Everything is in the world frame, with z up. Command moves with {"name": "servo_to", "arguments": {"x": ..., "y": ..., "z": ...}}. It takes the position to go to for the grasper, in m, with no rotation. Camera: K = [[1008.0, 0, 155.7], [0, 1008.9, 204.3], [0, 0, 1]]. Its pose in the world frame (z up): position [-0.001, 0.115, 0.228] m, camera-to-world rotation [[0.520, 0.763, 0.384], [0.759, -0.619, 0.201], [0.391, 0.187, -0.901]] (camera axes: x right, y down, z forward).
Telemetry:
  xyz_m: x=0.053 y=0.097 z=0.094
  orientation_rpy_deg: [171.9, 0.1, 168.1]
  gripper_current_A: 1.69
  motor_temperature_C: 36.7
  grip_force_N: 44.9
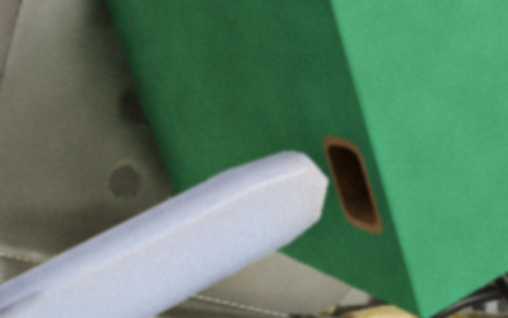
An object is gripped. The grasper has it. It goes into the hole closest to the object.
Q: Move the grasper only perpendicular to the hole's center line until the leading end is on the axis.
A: {"name": "servo_to", "arguments": {"x": 0.060, "y": 0.095, "z": 0.088}}

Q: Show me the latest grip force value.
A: 44.9 N
